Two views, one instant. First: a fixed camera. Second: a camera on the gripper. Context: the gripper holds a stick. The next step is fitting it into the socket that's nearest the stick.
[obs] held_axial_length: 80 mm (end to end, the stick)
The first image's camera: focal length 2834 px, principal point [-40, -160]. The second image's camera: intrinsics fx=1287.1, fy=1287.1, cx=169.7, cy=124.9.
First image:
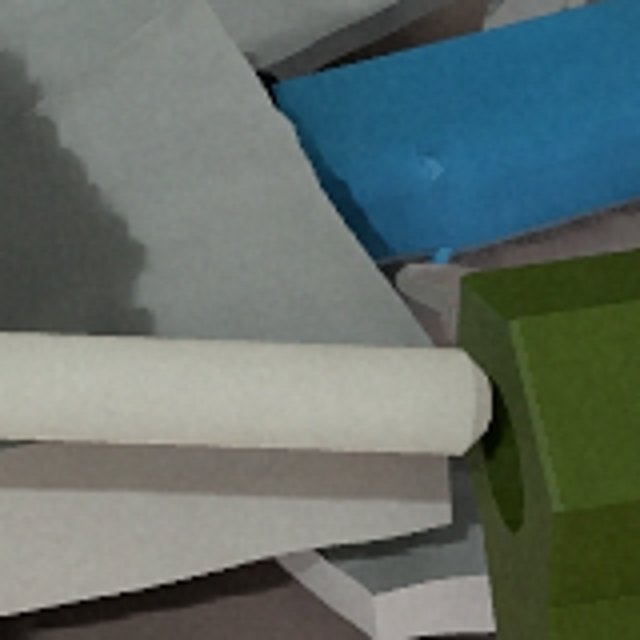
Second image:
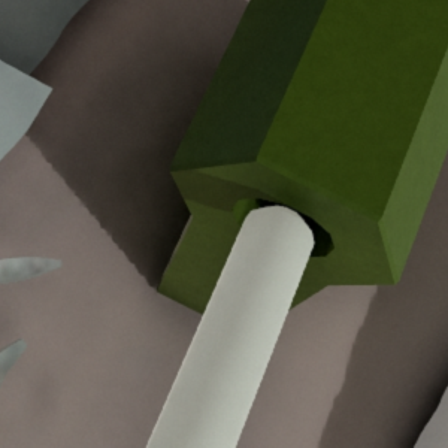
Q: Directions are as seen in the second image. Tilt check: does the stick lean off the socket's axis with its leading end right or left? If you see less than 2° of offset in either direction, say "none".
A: none
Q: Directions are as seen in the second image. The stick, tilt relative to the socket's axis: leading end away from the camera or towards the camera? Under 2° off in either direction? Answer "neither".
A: away
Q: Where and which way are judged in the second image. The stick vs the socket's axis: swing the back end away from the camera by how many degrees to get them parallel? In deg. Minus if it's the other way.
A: +10
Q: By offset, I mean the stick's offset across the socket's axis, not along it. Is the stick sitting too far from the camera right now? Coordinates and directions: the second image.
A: No
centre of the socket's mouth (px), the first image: [500, 453]
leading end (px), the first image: [483, 402]
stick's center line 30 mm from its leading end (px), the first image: [45, 386]
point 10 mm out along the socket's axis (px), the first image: [356, 475]
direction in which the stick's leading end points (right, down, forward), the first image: [1.00, 0.05, 0.07]
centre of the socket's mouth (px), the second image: [282, 228]
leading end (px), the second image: [284, 219]
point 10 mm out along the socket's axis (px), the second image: [244, 317]
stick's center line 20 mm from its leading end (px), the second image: [212, 395]
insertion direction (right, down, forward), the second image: [0.40, -0.81, 0.43]
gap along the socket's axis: 1 mm
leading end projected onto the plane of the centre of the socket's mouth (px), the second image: [286, 214]
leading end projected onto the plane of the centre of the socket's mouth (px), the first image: [492, 401]
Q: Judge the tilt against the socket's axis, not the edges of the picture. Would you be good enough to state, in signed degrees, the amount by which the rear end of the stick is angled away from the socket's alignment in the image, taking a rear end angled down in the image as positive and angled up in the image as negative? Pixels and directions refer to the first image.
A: -10°
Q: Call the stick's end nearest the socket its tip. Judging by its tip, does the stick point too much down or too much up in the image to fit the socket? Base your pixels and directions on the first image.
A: down
